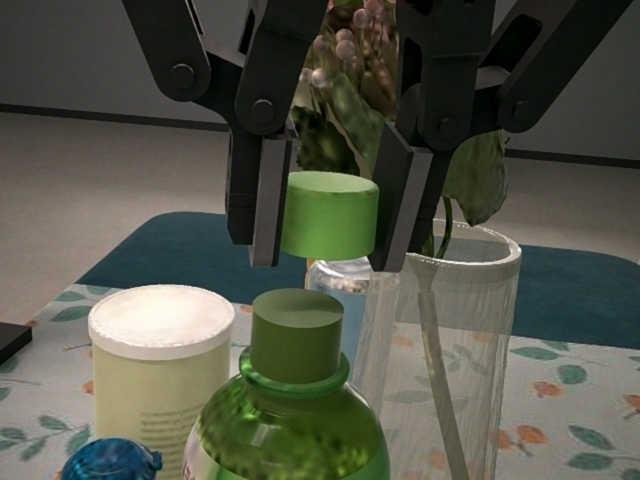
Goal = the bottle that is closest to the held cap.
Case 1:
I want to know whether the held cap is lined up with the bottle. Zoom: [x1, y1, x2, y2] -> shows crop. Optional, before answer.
[210, 160, 410, 360]
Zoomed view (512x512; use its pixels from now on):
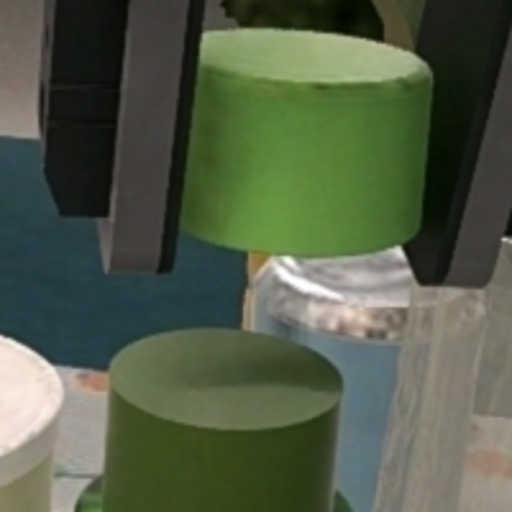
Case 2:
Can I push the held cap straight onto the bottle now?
Not yet. Shift the held cap 5.4 mm left and 5.7 mm closer to the camera. Then push it straight on.
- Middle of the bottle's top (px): [226, 375]
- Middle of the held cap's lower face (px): [288, 213]
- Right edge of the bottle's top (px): [345, 384]
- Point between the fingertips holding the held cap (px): [291, 188]
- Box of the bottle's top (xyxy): [108, 328, 344, 429]
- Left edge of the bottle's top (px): [107, 366]
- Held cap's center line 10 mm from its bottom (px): [295, 126]
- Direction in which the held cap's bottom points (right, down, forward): [-0.07, 0.95, 0.30]
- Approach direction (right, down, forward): [-0.08, 0.94, 0.32]
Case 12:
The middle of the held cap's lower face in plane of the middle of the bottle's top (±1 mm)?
No
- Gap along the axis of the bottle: 17.4 mm
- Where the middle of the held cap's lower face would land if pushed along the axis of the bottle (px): [276, 357]
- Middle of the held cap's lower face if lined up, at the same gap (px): [237, 227]
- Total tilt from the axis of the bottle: 1°
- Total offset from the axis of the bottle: 7.8 mm
